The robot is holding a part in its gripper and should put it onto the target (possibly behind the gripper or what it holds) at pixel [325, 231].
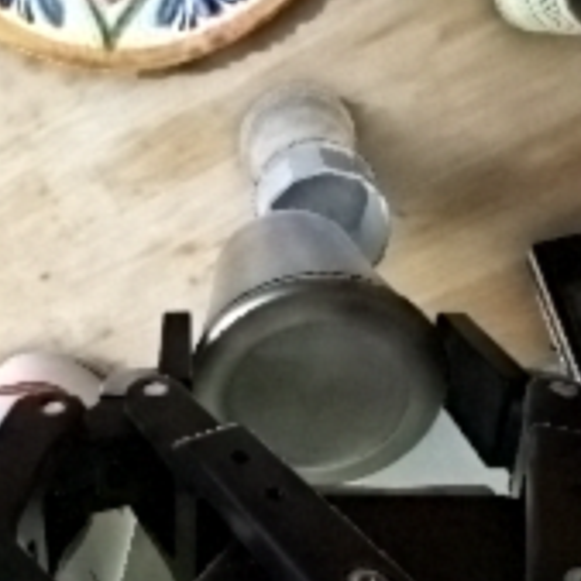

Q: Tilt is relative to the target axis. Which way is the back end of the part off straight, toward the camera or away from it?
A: Away from the camera, by 9°.
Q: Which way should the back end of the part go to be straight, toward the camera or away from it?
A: Toward the camera, by 9°.
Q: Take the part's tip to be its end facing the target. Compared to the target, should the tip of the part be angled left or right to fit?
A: Right.
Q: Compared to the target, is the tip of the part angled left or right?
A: Left.
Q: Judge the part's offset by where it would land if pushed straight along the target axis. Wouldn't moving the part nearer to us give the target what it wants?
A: Yes
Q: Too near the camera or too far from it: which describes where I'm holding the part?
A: Too far from it.
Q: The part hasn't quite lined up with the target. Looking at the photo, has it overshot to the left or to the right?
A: It has overshot to the left.
